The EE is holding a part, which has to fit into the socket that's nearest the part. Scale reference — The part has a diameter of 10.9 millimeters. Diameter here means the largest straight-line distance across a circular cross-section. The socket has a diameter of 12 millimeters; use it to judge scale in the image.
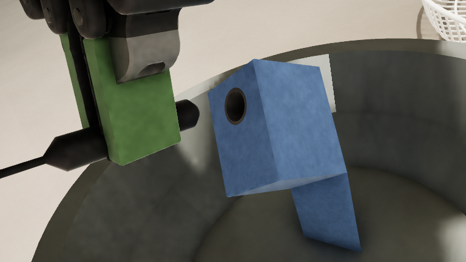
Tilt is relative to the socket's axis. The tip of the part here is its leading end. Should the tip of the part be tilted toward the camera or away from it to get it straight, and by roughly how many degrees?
Toward the camera, 5°
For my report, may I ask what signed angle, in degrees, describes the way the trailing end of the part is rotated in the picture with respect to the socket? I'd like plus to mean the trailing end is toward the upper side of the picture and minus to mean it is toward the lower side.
-16°
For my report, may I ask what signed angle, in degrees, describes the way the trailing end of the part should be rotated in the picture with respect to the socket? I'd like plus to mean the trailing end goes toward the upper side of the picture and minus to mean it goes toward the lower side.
+16°
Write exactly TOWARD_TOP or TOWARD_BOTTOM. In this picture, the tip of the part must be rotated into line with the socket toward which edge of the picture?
TOWARD_BOTTOM
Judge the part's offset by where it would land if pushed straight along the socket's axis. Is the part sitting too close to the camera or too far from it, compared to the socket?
Too far
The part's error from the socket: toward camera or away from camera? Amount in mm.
Away from camera, 3.4 mm.
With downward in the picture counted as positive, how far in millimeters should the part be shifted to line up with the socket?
-2.3 mm
